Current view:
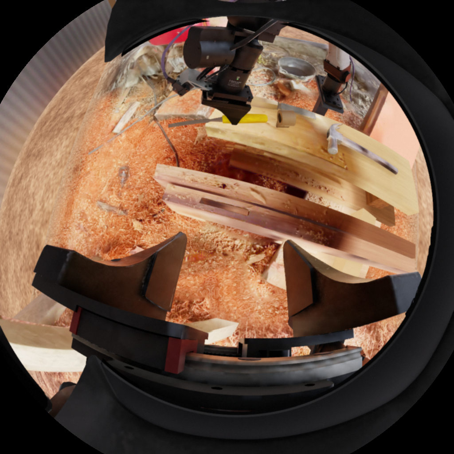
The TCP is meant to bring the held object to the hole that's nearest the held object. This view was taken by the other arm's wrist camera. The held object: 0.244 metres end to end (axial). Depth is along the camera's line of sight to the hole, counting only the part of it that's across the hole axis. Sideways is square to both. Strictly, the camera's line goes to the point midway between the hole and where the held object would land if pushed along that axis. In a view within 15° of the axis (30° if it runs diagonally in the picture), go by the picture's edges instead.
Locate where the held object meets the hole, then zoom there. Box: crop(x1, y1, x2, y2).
crop(230, 70, 330, 170)
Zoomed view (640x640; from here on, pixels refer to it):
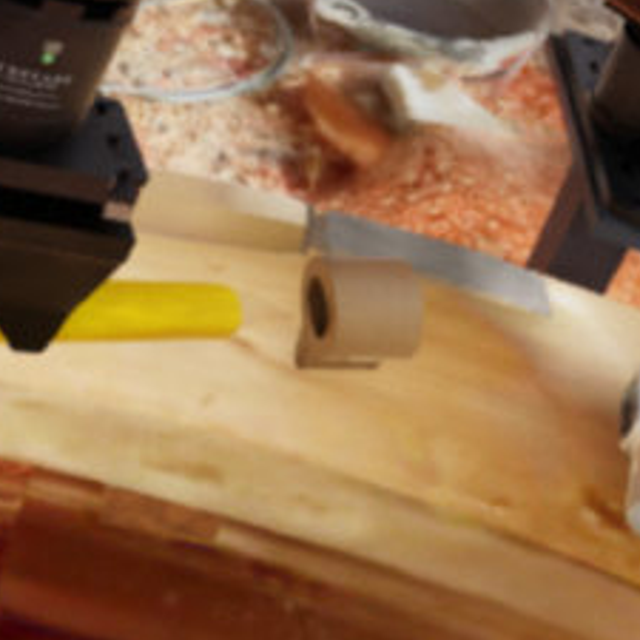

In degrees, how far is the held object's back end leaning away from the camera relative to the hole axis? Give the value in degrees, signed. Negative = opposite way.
-3

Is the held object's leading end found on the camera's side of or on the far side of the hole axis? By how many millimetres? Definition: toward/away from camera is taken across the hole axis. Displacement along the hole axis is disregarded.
Unclear from this view: probably between 4.0 mm to the camera's side and 11.0 mm to the far side. A closer look or another angle would help.
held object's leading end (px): (238, 312)
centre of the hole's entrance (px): (317, 307)
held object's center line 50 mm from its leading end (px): (113, 310)
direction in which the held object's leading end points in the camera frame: [0.99, -0.11, 0.06]
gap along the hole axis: 32.5 mm
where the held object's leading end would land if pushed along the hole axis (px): (316, 311)
